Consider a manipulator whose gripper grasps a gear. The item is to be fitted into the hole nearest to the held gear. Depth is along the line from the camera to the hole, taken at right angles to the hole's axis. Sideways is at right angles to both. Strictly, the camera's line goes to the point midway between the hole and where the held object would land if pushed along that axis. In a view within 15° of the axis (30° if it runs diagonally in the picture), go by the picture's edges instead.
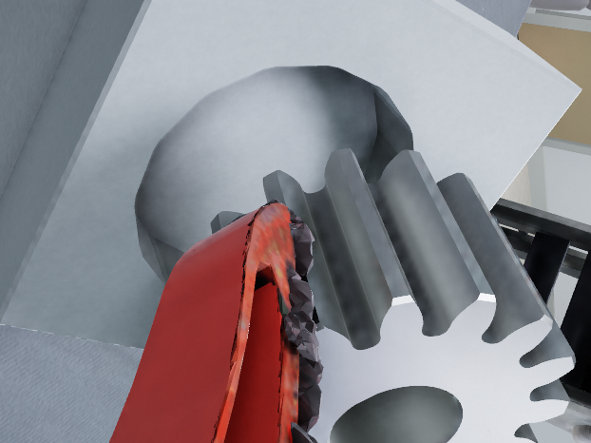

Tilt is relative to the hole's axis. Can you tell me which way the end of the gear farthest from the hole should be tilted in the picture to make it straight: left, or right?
Right
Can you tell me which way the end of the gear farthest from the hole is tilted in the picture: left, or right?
Left
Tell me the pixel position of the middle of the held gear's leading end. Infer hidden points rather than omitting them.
(344, 277)
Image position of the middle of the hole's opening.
(282, 202)
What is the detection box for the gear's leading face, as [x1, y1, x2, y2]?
[186, 146, 493, 378]
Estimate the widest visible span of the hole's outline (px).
297 px
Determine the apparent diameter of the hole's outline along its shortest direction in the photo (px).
230 px
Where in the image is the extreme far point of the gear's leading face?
(392, 361)
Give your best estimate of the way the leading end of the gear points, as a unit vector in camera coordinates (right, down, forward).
[-0.20, -0.68, 0.71]
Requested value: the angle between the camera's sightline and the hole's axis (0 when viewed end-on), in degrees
39.6 deg
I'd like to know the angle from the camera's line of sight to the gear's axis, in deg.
46.1 deg
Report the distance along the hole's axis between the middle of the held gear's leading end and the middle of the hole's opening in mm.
20 mm
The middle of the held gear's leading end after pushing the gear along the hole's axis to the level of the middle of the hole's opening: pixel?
(293, 194)
